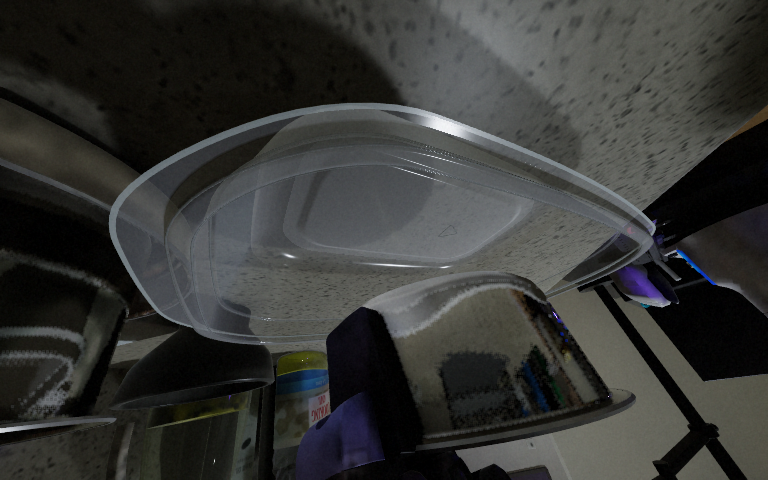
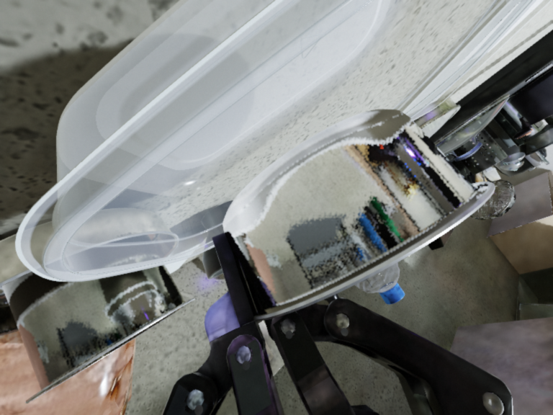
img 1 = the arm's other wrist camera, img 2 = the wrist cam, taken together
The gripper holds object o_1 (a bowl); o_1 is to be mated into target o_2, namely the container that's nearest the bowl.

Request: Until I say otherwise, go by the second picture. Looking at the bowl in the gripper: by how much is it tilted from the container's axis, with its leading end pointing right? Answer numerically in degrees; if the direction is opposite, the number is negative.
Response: 2
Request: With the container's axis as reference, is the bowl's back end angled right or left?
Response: Left
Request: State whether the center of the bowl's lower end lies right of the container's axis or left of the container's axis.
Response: Left
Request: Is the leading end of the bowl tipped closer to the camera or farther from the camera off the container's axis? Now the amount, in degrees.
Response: 1 degree farther
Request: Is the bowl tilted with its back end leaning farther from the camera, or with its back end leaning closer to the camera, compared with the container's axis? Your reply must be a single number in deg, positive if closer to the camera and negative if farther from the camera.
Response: 1
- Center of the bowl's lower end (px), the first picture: (431, 311)
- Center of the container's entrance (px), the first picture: (445, 299)
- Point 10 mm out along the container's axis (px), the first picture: (451, 317)
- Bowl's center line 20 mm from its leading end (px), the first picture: (443, 355)
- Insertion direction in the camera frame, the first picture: [-0.19, -0.83, 0.53]
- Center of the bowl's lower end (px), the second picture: (307, 174)
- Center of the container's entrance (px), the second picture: (320, 149)
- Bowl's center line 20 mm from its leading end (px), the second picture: (328, 208)
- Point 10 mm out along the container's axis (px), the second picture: (332, 166)
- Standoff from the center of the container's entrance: 6 mm
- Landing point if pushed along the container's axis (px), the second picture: (299, 164)
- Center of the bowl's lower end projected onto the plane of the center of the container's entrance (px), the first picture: (427, 299)
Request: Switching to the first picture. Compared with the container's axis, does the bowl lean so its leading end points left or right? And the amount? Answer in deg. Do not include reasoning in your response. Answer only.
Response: 1 degree right
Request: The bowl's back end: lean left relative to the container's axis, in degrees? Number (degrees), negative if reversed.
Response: 1
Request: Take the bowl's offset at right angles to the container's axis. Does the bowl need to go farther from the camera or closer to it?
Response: Farther from the camera, by 8 mm.
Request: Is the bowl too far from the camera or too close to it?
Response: Too close to the camera, by 8 mm.
